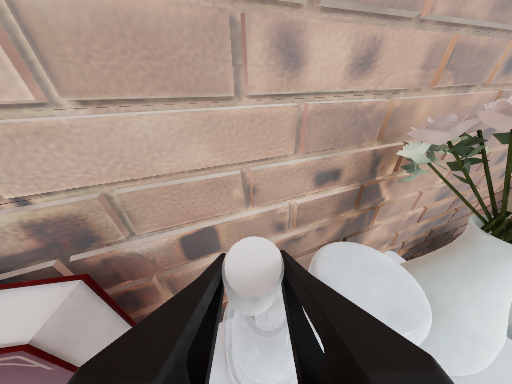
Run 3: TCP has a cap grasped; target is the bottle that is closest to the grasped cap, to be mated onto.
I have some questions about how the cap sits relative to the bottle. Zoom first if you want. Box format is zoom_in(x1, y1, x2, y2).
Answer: zoom_in(190, 220, 310, 340)
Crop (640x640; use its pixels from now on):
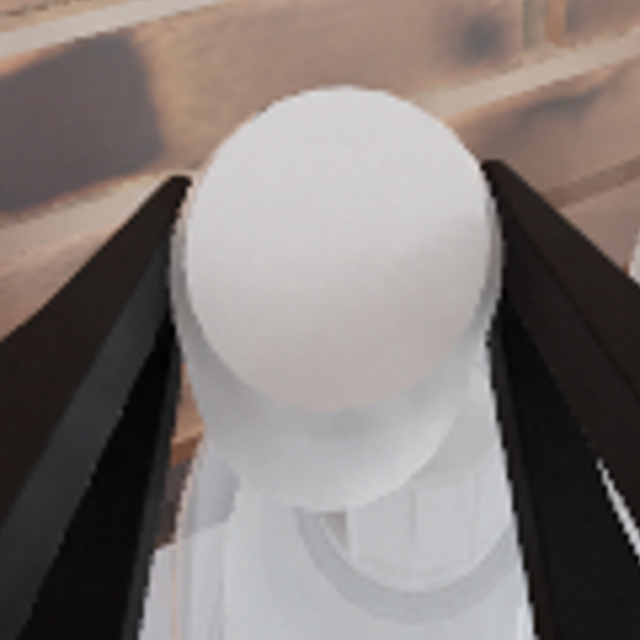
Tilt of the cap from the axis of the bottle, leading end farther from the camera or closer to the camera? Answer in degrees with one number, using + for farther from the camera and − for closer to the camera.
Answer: +11.3
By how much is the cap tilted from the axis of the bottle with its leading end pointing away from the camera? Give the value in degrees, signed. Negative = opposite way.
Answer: +11.3
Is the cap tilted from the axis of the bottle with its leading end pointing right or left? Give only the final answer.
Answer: left
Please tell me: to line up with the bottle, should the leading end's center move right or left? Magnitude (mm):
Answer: right, 10.1 mm
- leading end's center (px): (332, 329)
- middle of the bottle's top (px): (411, 352)
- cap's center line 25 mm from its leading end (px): (337, 247)
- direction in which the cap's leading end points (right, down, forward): [-0.03, 0.74, 0.67]
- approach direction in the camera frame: [0.04, 0.86, 0.51]
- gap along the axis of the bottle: 5.7 mm
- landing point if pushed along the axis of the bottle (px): (335, 353)
